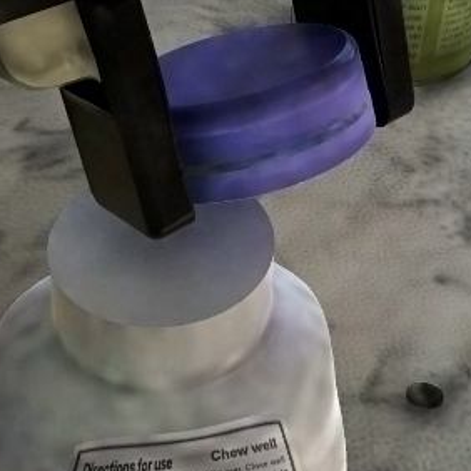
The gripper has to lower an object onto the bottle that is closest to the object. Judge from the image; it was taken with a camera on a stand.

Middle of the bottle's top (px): [163, 239]
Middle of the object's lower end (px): [257, 147]
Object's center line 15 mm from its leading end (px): [234, 62]
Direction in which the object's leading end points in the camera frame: [0.17, 0.91, 0.37]
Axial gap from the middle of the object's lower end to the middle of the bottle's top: 11.6 mm
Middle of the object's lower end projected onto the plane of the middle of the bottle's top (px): [254, 197]
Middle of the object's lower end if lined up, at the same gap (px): [163, 188]
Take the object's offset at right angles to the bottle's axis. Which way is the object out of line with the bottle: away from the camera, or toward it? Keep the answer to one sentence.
It is out of line away from the camera.
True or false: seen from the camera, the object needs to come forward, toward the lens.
True
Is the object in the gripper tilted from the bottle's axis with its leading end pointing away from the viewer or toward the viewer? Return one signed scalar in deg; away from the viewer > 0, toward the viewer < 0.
-21
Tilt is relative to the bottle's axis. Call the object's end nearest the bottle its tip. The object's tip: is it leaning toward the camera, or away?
toward
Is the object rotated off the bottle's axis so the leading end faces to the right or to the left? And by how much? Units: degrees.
Right, 16°
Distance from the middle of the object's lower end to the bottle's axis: 17.3 mm
